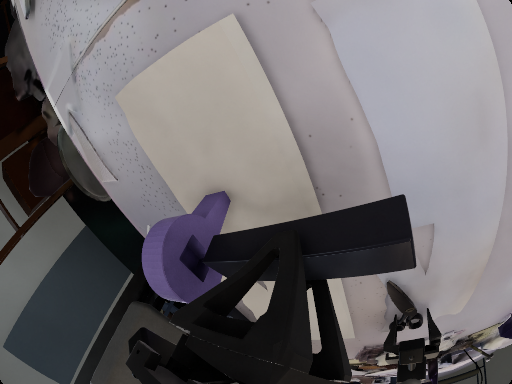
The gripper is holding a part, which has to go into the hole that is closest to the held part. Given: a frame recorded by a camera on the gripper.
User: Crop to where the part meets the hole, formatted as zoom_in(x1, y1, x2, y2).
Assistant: zoom_in(100, 60, 390, 350)
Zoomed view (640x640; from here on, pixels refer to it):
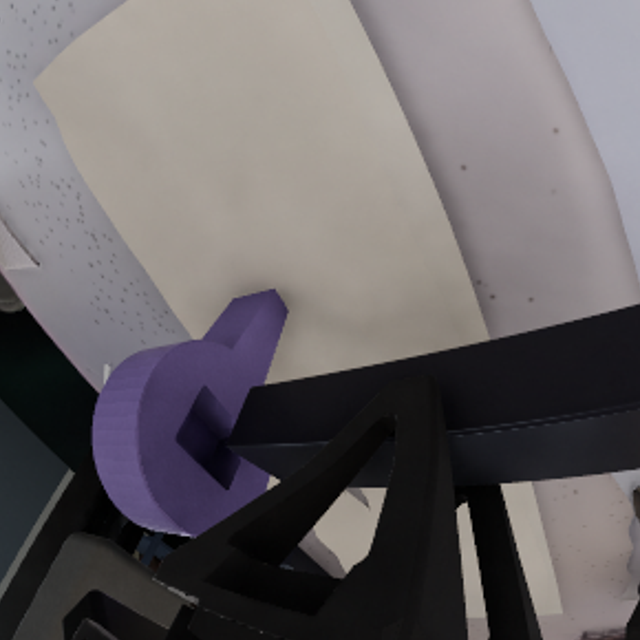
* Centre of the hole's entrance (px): (215, 438)
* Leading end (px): (268, 437)
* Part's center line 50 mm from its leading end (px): (370, 430)
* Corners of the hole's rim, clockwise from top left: (204, 383), (250, 437), (228, 492), (174, 439)
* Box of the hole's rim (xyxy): [174, 383, 250, 492]
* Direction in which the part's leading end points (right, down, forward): [-0.75, 0.25, 0.61]
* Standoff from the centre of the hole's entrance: 20.9 mm
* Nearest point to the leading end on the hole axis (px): (256, 437)
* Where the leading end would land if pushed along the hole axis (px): (227, 439)

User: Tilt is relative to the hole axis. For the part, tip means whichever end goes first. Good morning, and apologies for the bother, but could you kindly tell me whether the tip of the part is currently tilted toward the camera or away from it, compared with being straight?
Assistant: Away

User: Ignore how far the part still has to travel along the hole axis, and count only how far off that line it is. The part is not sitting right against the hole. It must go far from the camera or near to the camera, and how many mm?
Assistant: Near to the camera, by 7.5 mm.

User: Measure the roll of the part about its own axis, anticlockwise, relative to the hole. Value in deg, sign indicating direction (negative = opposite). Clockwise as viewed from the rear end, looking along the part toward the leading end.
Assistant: 7.6

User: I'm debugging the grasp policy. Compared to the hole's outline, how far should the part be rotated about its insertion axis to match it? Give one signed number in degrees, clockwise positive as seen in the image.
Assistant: 7.6°

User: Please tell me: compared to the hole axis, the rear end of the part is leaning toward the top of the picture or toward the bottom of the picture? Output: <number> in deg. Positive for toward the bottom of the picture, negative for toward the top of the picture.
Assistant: 0.0
